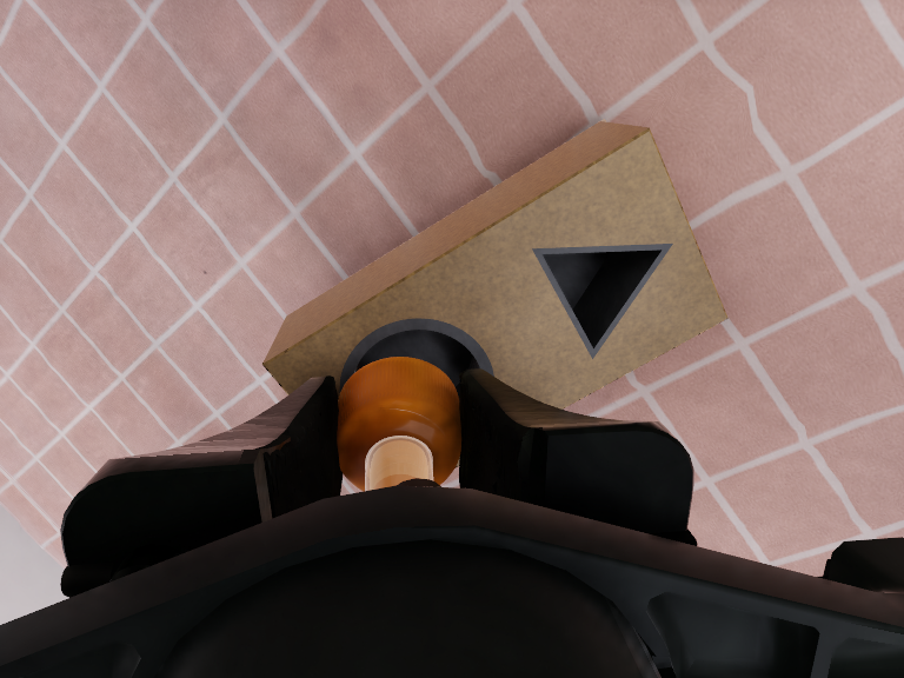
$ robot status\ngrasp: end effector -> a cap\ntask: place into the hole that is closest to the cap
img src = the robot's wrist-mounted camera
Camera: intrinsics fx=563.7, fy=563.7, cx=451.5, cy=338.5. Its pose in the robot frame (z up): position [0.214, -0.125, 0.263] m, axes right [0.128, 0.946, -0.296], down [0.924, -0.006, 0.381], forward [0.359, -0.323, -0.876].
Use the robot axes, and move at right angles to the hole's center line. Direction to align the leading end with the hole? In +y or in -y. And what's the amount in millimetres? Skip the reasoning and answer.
+y, 4.9 mm

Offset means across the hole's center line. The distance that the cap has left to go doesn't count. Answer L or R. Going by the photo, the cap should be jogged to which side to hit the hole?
R

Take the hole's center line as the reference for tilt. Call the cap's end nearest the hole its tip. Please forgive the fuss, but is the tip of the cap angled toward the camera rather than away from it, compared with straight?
Yes

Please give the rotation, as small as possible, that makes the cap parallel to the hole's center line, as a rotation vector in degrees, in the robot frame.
[-1, -3, 1]

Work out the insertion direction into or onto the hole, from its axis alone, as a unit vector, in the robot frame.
[-0.05, -0.37, -0.93]

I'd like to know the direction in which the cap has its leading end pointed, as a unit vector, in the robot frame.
[-0.11, -0.36, -0.93]
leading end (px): [399, 407]
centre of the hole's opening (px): [418, 390]
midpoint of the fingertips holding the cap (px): [399, 414]
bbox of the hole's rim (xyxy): [351, 329, 483, 445]
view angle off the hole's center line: 28.6°
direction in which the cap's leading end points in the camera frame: [-0.08, -0.46, 0.89]
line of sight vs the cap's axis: 34.0°
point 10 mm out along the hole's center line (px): [419, 408]
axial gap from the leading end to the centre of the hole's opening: 9.3 mm
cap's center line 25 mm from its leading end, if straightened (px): [399, 463]
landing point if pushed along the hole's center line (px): [399, 390]
